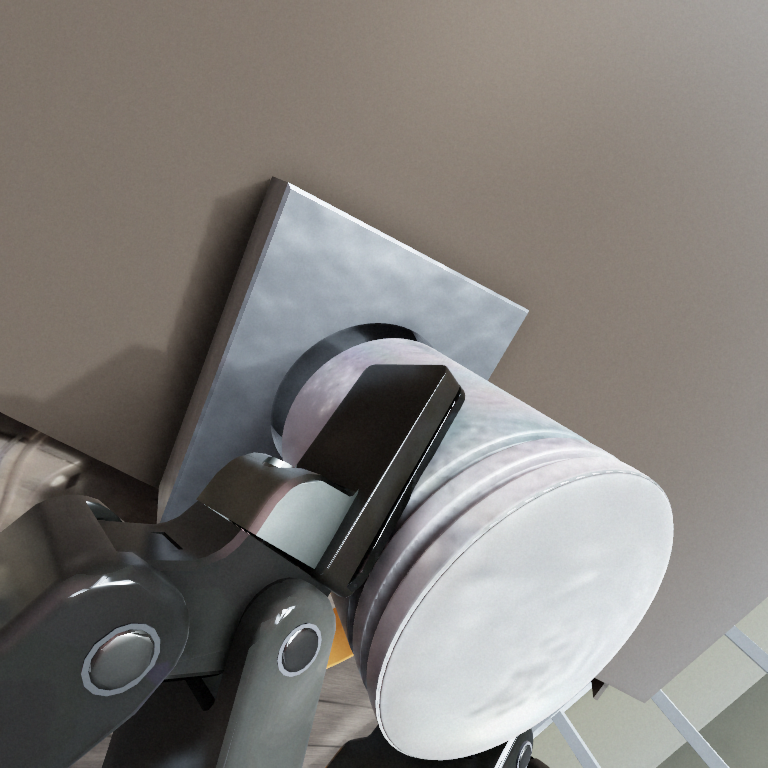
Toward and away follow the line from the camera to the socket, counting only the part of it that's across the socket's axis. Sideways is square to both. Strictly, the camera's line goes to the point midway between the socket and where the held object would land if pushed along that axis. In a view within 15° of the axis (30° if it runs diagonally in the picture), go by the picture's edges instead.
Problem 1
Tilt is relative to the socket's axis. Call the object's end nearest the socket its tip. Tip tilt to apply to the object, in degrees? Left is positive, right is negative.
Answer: -3°
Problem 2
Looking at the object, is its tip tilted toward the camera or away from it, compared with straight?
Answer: away
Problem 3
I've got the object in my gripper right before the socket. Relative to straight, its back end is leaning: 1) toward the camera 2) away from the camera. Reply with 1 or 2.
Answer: 1
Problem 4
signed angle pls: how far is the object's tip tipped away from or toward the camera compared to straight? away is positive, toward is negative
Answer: +5°
